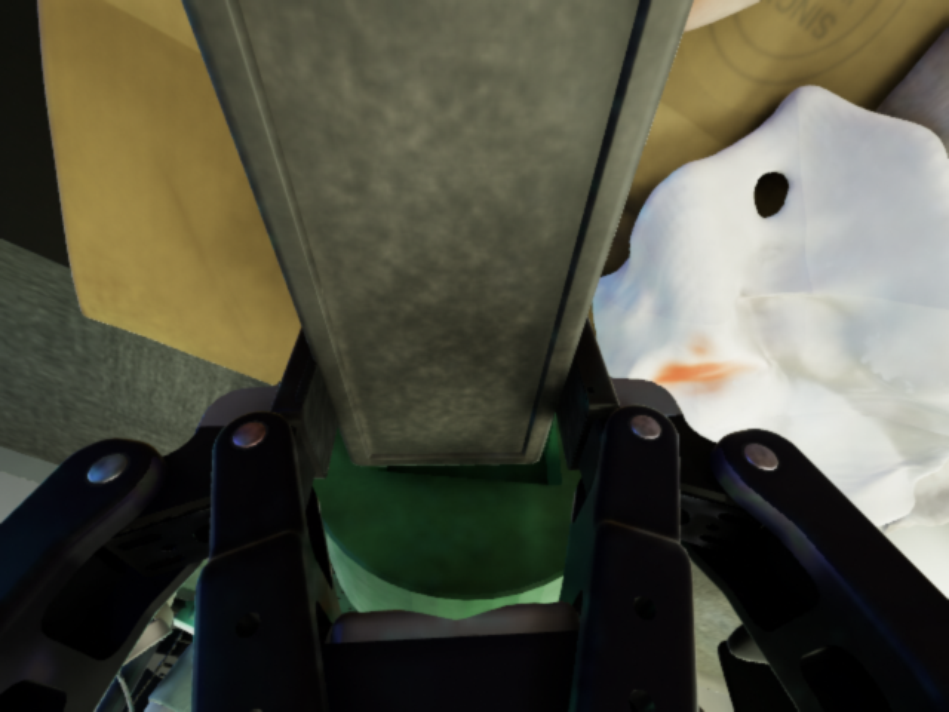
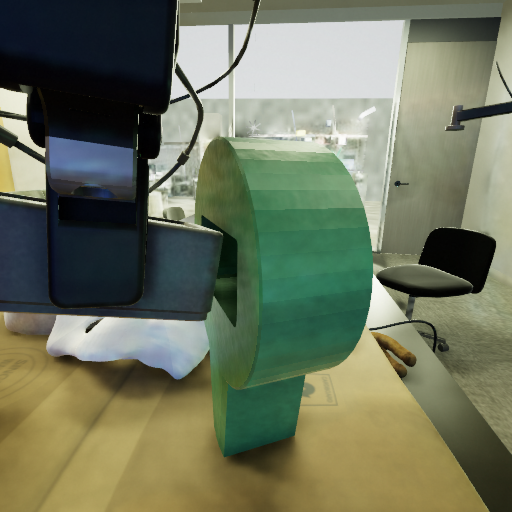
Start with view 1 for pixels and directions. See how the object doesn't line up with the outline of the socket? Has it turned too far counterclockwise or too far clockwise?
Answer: counterclockwise

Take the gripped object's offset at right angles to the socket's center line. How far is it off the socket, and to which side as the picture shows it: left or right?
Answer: 6.8 mm to the left

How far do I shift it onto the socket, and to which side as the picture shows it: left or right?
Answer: 6.8 mm to the right

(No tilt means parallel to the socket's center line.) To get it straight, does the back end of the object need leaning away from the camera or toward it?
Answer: Away from the camera

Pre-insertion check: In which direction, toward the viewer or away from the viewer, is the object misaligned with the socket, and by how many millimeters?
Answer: Toward the viewer, 2.0 mm

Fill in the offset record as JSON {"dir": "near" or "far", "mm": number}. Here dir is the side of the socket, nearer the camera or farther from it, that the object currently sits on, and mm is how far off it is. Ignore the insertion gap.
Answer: {"dir": "near", "mm": 2.0}
